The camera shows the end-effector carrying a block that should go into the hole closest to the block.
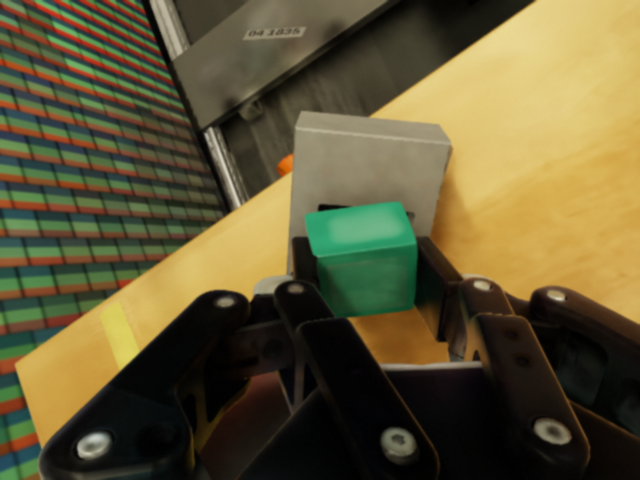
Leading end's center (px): (354, 240)
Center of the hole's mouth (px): (361, 247)
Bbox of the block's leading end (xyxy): [303, 199, 401, 276]
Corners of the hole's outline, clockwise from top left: (318, 202), (415, 212), (400, 288), (311, 279)
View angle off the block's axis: 42.1°
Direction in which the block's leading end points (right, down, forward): [-0.07, -0.66, 0.75]
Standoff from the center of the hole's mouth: 14 mm
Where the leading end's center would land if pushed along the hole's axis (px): (354, 224)
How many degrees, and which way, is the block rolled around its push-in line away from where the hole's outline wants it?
10.5° counterclockwise.
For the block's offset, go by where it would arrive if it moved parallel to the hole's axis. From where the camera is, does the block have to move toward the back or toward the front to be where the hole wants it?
back
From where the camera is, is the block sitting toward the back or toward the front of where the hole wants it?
front
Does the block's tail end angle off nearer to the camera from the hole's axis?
No
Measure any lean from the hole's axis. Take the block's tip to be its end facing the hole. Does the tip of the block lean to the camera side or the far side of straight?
It leans to the camera side, by 13.3°.
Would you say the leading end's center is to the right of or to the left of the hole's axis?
Left
